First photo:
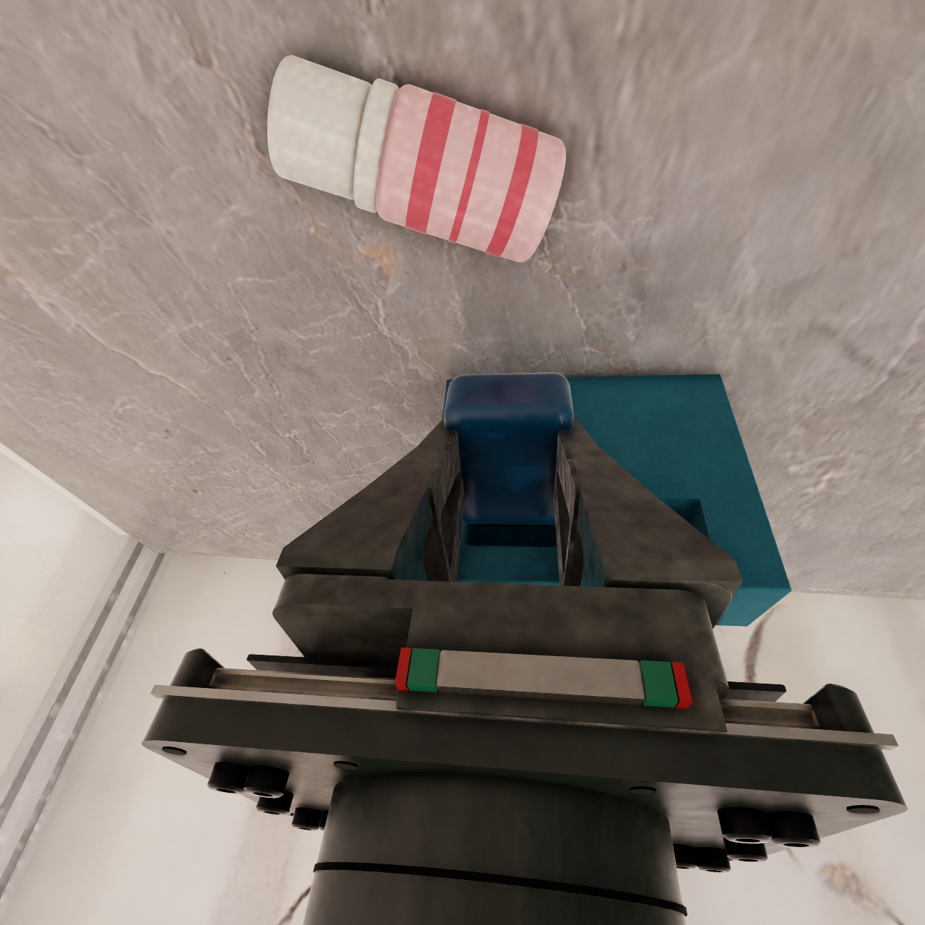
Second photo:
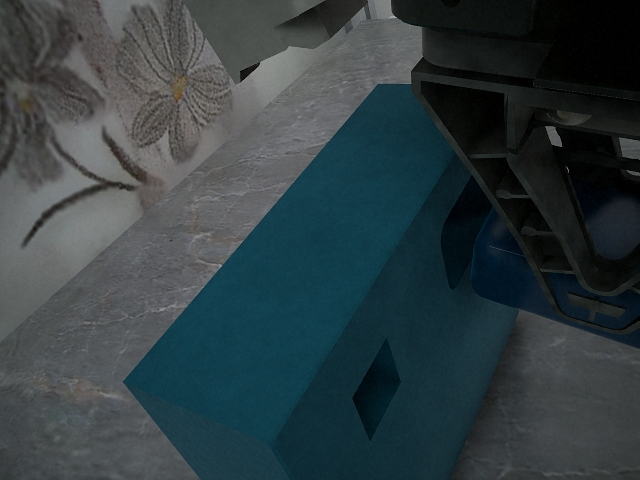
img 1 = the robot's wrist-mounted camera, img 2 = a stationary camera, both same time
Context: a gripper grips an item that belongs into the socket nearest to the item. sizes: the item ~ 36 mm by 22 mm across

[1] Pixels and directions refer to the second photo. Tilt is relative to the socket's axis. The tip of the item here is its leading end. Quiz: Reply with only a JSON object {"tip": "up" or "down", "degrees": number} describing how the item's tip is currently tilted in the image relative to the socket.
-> {"tip": "up", "degrees": 8}

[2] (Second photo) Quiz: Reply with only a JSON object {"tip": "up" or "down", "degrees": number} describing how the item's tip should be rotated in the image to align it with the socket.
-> {"tip": "down", "degrees": 8}

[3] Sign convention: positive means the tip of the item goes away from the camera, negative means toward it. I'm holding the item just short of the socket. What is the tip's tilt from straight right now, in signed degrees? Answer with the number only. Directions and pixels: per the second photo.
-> -8

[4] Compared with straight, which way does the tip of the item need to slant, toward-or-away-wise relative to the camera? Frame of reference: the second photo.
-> Away from the camera

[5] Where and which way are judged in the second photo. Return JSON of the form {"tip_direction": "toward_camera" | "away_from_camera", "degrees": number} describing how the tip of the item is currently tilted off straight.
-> {"tip_direction": "toward_camera", "degrees": 8}

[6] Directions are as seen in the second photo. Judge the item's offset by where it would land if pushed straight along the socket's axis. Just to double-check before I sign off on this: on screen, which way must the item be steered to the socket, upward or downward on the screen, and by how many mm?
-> Upward, 0.9 mm

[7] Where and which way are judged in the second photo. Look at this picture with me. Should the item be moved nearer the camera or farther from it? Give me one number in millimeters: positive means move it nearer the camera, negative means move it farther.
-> +1.5 mm
